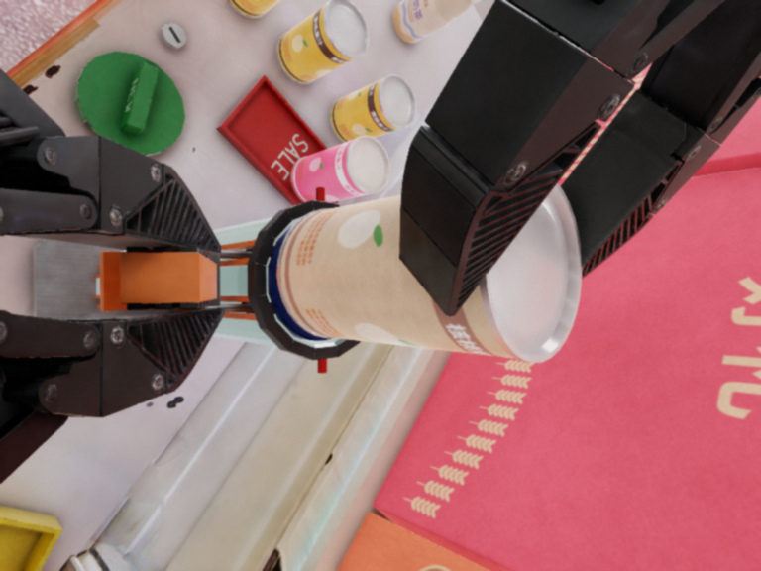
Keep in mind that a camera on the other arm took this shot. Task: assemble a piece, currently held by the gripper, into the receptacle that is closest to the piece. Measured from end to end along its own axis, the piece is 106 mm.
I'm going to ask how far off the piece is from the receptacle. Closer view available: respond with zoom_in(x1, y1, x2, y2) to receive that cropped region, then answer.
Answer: zoom_in(210, 120, 620, 530)
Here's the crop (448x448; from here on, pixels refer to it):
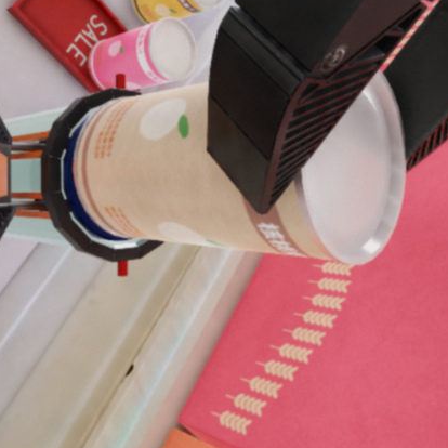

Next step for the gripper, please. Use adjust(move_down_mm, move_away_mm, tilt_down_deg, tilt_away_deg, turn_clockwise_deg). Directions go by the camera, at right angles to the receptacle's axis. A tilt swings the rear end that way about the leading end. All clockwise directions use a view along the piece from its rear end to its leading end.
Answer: adjust(3.0, 3.2, 0, -1, 0)
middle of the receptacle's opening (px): (126, 174)
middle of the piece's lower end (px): (133, 167)
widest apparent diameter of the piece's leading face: 141 px
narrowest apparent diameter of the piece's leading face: 111 px
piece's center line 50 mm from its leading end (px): (218, 164)
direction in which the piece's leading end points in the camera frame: [-0.70, 0.01, 0.72]
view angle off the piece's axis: 38°
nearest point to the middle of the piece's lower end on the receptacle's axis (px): (139, 174)
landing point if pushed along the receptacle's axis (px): (120, 168)
